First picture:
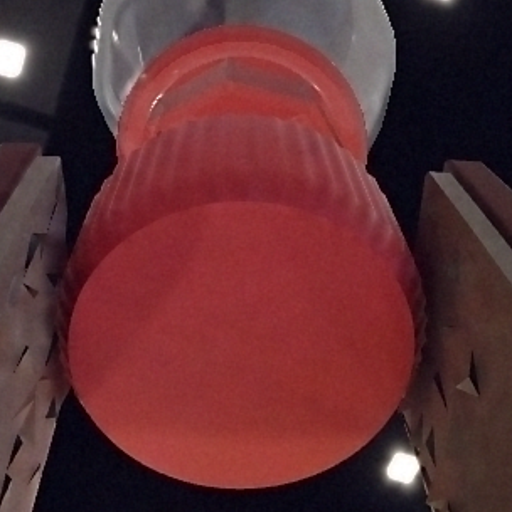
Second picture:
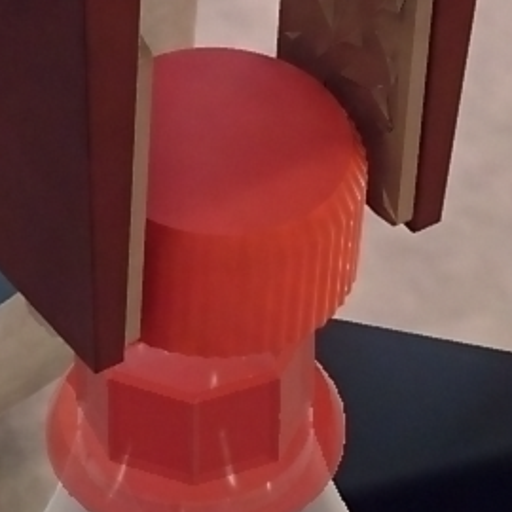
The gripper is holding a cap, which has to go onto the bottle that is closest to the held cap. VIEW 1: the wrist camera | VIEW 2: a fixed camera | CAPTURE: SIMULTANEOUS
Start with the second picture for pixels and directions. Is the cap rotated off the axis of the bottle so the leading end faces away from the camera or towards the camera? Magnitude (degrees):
away, 1°
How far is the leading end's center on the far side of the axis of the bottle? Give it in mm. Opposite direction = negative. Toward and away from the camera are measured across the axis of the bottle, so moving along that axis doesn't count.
-2.4
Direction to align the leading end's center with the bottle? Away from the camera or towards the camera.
away
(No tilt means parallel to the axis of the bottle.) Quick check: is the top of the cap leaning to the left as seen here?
No.
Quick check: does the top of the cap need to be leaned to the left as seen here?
Yes.
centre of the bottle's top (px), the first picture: (240,193)
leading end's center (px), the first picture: (240,266)
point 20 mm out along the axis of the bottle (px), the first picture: (238,273)
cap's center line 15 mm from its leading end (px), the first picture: (241,355)
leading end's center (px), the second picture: (211,251)
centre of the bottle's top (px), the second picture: (194,317)
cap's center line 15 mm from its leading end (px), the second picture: (218,146)
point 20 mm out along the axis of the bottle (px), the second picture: (192,178)
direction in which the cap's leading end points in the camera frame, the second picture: [-0.08, 0.68, 0.73]
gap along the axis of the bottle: 12.0 mm
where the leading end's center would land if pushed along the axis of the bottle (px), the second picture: (212,334)
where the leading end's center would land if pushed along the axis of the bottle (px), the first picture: (241,220)
